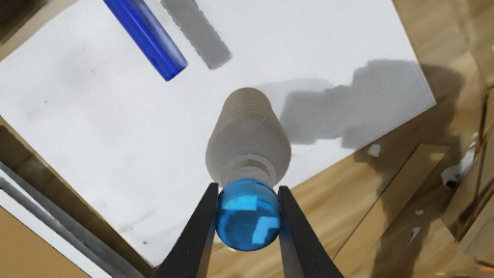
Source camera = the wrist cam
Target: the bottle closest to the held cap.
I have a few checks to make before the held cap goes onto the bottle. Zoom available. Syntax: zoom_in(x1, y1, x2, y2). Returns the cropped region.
zoom_in(150, 120, 290, 260)
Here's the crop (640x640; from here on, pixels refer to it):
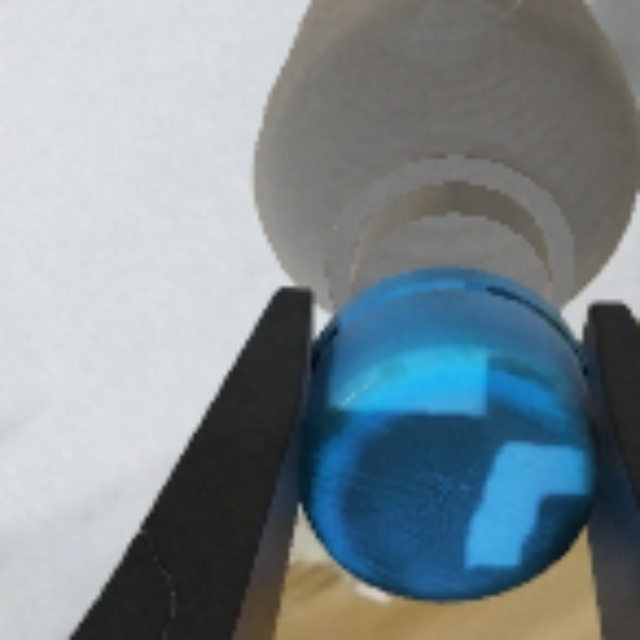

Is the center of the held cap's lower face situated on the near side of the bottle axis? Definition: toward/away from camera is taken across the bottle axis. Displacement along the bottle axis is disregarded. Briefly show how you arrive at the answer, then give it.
Leading end at [445, 395], bottle at [451, 306]
Gap along the axis ≈ 24.2 mm
Pushed straight on, it lands at [437, 289]
Its miss has a component of 17.8 px to the near side
Scale that way ≈ 6.97 px/mm
Offset = 17.8 / 6.97 = 2.6 mm
Final answer: Yes

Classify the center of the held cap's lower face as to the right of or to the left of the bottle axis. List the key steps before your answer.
Leading end at [445, 395], bottle at [451, 306]
Gap along the axis ≈ 24.2 mm
Pushed straight on, it lands at [437, 289]
Its miss has a component of 12.4 px left
Scale that way ≈ 7.82 px/mm
Offset = 12.4 / 7.82 = 1.6 mm
Final answer: Left

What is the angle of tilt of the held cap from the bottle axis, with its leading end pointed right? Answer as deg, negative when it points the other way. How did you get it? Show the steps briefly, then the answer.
Leading end at [445, 395]
10 mm back along its center line: [449, 449]
If it were straight, that would be at [449, 448]
The difference has a component of 0.2 px left
At about 9.56 px/mm, that's 0.2 / 9.56 = 0.0 mm
Its tail end leans asin(0.0 / 10) = 0° that way
Final answer: 0
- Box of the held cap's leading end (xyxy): [302, 266, 588, 513]
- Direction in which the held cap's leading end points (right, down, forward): [-0.04, -0.36, 0.93]
